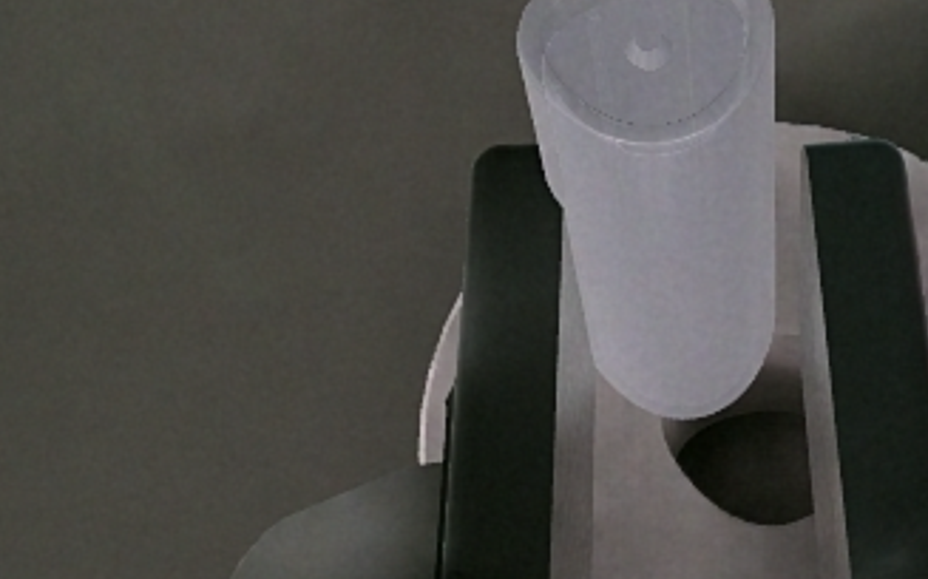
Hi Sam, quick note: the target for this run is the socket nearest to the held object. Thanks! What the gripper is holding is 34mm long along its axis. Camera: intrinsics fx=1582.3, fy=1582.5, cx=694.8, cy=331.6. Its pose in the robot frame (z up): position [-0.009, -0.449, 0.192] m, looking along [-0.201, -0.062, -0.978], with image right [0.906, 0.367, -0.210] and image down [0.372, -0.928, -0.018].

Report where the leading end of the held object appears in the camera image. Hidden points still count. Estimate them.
(680, 330)
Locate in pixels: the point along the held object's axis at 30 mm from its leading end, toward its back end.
(652, 83)
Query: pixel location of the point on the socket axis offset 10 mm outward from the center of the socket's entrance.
(765, 383)
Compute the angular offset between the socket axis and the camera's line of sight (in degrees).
18.9°
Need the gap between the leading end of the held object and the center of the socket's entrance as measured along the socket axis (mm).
16.2 mm
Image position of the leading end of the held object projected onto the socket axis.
(766, 355)
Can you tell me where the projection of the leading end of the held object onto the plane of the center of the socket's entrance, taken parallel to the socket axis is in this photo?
(687, 400)
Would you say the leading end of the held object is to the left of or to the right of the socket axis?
Left
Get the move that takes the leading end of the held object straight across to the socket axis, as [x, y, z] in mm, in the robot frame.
[7.0, 0.7, -0.5]
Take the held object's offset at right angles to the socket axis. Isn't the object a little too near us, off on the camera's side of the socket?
No
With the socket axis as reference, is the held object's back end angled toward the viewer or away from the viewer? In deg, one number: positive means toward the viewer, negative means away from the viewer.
-8.3
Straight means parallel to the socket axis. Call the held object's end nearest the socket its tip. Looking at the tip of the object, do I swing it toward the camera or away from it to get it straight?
Away
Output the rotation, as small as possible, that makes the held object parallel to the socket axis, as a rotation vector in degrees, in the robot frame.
[7, 4, -2]
